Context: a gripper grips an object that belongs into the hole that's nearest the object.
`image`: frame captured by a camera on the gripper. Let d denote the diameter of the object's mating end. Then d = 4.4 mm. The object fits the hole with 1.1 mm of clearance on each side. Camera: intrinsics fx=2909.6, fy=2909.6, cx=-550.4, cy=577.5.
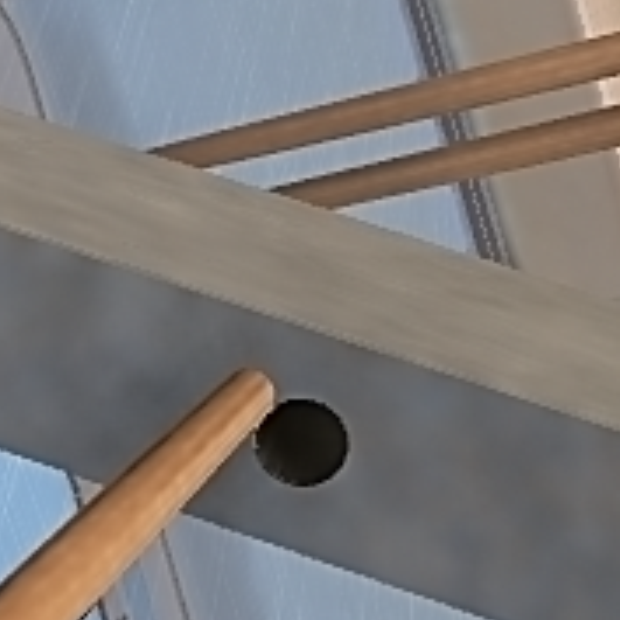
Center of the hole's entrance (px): (300, 443)
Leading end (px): (253, 388)
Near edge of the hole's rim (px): (318, 401)
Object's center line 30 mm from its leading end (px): (100, 541)
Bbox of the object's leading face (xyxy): [228, 364, 278, 412]
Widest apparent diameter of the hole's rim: 96 px
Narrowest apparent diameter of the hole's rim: 87 px
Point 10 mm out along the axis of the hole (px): (283, 486)
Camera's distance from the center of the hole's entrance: 22.2 cm
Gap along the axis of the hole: 4 mm
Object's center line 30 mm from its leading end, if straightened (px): (189, 527)
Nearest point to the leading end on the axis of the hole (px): (293, 461)
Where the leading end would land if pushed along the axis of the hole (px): (261, 371)
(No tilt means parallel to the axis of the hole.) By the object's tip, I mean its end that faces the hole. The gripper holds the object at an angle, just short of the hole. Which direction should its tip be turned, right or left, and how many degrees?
Left, 9 degrees
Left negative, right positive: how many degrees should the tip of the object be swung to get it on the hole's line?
-9°
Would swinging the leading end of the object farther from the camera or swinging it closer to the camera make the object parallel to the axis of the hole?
Farther
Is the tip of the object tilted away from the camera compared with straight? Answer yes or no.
no
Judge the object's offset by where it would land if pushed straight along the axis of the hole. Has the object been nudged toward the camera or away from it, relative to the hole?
Toward it
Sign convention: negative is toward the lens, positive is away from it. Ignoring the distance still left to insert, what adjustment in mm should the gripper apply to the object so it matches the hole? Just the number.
4
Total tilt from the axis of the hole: 11°
